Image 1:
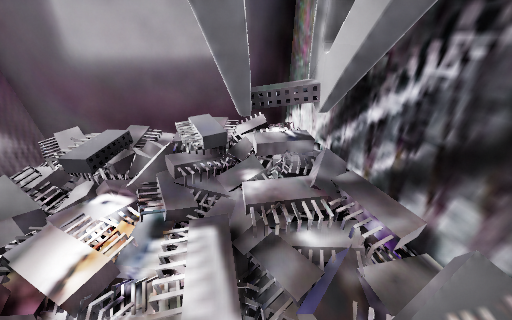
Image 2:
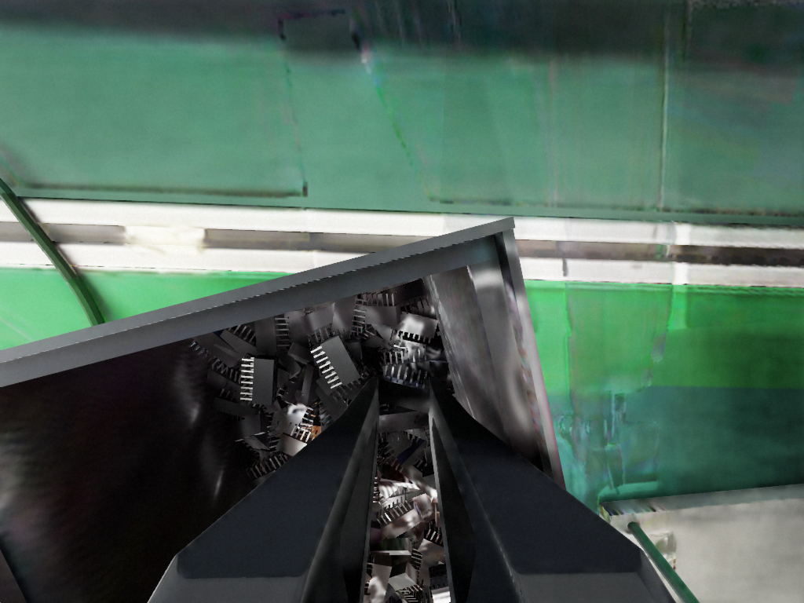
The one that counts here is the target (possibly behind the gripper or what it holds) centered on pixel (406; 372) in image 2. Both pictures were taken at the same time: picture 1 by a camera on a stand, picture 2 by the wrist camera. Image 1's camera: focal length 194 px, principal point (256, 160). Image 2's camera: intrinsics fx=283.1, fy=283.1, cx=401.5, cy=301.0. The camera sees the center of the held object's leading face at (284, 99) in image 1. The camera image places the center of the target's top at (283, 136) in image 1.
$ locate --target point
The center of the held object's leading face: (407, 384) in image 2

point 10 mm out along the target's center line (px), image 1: (285, 108)
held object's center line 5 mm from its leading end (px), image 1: (283, 83)
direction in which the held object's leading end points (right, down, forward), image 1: [0.16, 0.85, 0.50]
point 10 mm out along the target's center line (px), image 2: (407, 381)
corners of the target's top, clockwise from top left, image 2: (382, 365), (429, 360), (431, 379), (384, 384)
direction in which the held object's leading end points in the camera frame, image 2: [0.13, -0.08, 0.99]
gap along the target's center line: 13 mm
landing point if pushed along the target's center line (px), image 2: (405, 372)
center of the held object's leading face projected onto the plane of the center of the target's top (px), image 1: (281, 136)

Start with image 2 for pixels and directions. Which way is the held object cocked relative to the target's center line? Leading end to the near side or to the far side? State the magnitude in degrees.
far side, 4°

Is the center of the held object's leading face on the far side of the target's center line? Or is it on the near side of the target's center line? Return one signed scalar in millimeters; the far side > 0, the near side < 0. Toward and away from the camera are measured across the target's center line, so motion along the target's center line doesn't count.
0

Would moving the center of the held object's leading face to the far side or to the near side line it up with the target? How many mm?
0 mm

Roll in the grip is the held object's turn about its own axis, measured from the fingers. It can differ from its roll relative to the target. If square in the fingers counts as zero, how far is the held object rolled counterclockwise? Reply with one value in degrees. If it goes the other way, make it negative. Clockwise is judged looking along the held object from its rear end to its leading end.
-12

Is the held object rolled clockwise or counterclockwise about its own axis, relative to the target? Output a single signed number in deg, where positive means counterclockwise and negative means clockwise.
-18

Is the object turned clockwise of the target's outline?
Yes.
